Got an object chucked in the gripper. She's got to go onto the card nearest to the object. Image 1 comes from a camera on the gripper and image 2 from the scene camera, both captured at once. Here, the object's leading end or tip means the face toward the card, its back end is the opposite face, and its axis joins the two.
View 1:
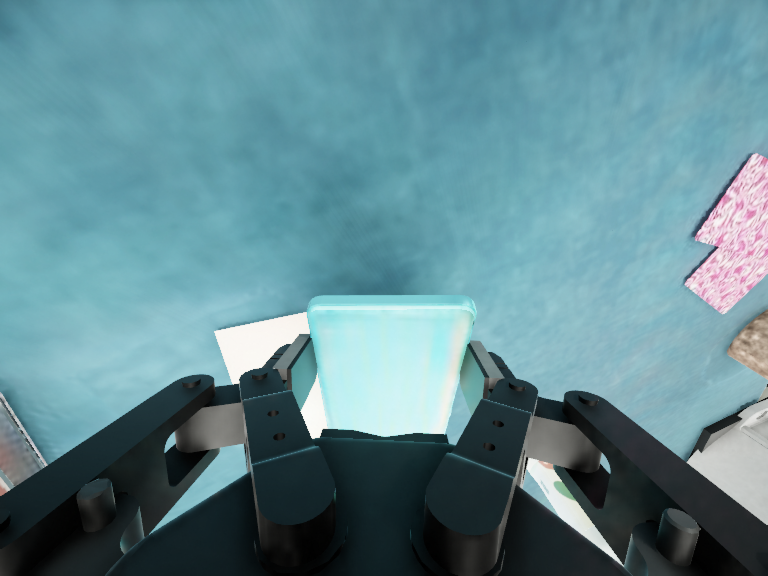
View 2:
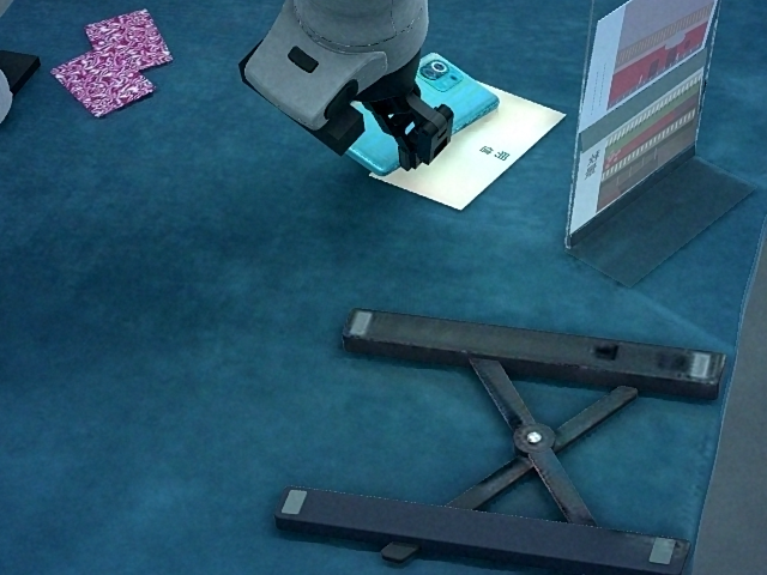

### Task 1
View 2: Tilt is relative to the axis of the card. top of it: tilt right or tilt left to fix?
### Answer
left
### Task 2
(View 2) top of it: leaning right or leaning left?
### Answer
right
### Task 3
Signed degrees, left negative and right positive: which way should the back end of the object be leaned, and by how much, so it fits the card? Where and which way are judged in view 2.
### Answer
-21°
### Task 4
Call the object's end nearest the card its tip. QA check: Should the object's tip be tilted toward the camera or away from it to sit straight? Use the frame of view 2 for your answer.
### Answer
The tip should be tilted 3° toward the camera.
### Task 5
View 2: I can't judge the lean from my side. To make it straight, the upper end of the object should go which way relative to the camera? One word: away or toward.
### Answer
away
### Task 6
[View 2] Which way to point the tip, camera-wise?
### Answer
Toward the camera.
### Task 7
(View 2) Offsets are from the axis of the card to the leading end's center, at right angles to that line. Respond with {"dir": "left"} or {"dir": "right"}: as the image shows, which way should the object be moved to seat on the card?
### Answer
{"dir": "right"}
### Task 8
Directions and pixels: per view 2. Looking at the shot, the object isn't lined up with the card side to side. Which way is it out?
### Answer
Left
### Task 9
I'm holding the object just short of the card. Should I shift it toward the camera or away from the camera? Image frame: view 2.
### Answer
I should shift it toward the camera.
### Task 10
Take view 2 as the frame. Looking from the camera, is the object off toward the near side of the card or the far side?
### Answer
Far side
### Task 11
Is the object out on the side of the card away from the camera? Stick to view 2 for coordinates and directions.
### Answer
Yes
